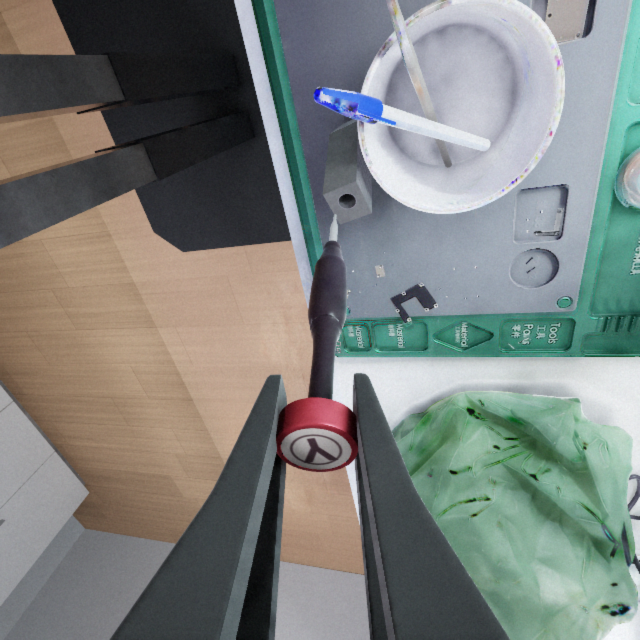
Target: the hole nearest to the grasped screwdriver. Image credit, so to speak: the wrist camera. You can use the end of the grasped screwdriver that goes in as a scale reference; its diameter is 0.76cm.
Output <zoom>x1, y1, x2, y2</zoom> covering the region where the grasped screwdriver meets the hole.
<zoom>280, 160, 380, 260</zoom>
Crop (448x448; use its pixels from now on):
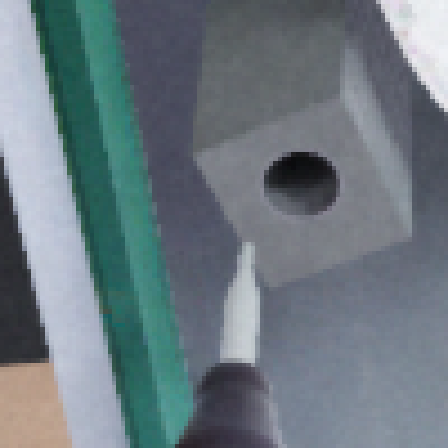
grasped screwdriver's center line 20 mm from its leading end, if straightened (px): (237, 368)
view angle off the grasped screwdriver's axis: 23°
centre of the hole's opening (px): (301, 185)
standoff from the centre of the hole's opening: 7.0 mm
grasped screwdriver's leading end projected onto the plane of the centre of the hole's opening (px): (250, 203)
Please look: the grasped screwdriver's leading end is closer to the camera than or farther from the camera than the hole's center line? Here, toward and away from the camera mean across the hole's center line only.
farther
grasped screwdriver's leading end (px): (247, 243)
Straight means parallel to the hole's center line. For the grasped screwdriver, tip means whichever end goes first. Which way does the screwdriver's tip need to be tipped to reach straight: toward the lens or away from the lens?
Toward the lens, by 15°.
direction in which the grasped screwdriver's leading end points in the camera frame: [0.06, -0.61, 0.79]
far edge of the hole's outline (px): (299, 217)
